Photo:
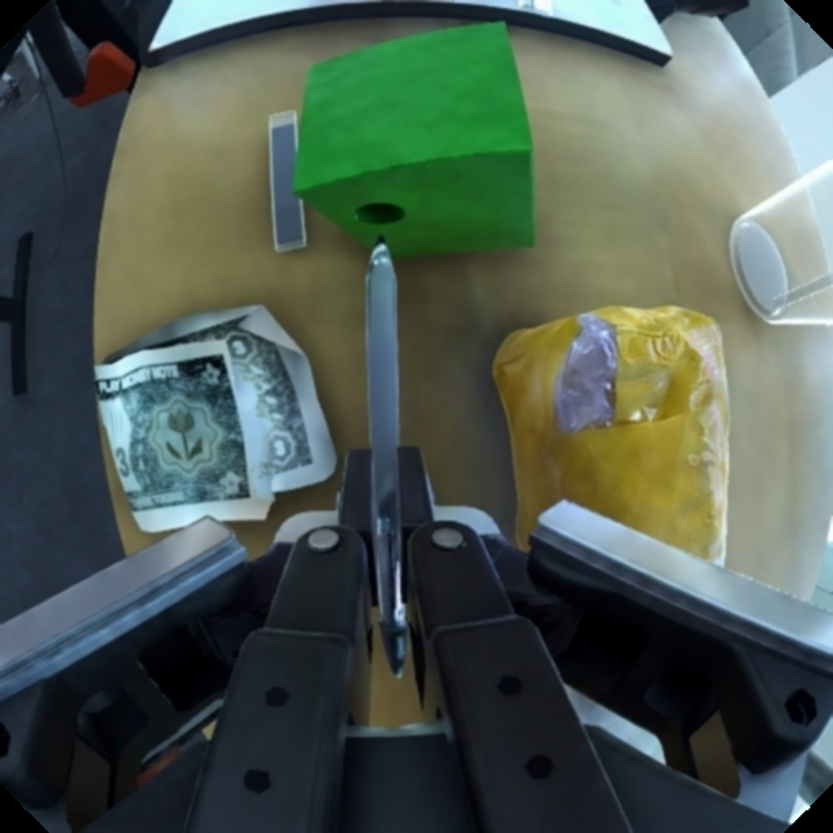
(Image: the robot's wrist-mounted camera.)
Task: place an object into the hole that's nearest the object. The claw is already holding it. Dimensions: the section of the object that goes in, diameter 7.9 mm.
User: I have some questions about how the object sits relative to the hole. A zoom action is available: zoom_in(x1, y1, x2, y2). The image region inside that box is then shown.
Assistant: zoom_in(280, 170, 460, 350)
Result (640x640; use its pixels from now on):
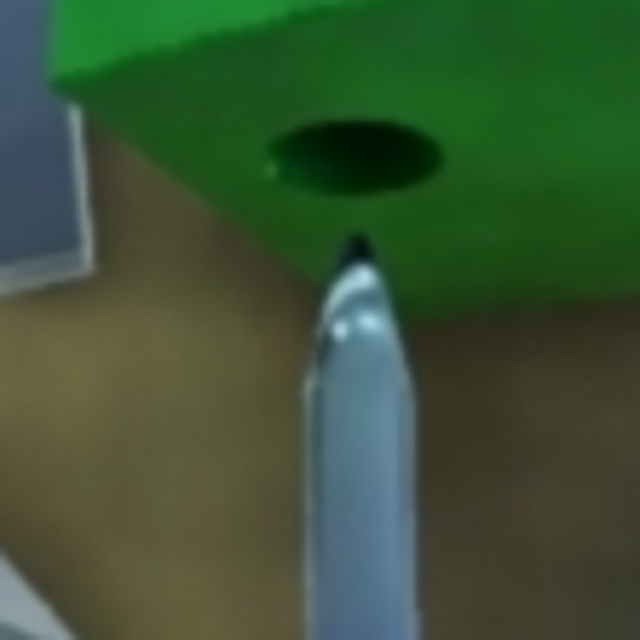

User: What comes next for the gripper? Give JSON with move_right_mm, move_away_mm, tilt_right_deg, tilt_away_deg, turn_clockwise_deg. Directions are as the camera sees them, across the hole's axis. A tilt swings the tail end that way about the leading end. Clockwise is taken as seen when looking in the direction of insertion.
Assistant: {"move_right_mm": -0.3, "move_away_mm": 1.6, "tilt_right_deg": 0, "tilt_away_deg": -7, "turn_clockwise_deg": 0}

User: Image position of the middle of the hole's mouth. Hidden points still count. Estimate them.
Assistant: (352, 159)

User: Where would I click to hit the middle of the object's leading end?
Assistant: (357, 236)

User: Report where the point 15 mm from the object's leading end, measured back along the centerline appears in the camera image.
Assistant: (360, 433)

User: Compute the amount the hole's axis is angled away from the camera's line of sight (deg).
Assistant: 64 degrees

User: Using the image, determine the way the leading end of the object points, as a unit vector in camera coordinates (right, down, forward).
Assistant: [-0.02, -0.98, -0.19]

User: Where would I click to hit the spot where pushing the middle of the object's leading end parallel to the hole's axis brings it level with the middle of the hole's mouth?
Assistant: (357, 150)

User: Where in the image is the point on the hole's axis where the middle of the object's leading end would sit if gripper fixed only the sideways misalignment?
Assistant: (352, 245)
